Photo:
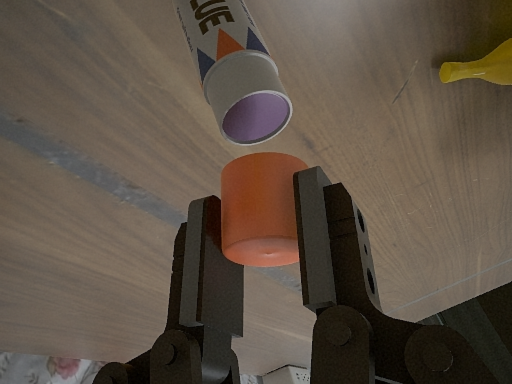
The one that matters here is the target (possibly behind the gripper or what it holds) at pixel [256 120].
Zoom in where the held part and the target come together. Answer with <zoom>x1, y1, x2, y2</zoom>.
<zoom>140, 20, 400, 280</zoom>
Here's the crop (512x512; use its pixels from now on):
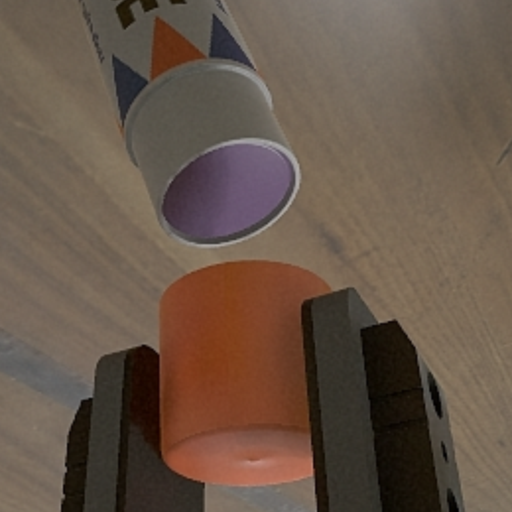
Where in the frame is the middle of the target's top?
(229, 197)
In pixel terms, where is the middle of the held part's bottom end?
(246, 306)
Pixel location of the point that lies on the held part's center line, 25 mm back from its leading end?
(254, 460)
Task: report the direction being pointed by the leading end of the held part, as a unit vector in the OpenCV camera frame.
[-0.03, -0.89, 0.46]
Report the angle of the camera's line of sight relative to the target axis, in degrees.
50°
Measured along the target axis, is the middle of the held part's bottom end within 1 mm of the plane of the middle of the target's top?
no
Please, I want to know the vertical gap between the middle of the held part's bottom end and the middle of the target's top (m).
0.0198 m
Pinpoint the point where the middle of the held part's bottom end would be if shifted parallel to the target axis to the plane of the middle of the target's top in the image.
(209, 214)
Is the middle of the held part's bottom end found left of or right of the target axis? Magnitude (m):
left, 0.0042 m
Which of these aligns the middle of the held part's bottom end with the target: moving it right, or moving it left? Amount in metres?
right, 0.0042 m
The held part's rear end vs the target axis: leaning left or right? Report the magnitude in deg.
left, 16°
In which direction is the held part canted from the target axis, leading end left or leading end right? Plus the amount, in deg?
right, 16°
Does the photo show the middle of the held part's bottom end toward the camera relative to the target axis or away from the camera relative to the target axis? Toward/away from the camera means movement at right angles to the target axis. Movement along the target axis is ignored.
away
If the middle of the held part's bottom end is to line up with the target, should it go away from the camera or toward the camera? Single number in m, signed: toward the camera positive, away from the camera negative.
+0.0022
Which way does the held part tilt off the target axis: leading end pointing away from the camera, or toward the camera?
toward
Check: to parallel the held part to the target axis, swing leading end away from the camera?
yes
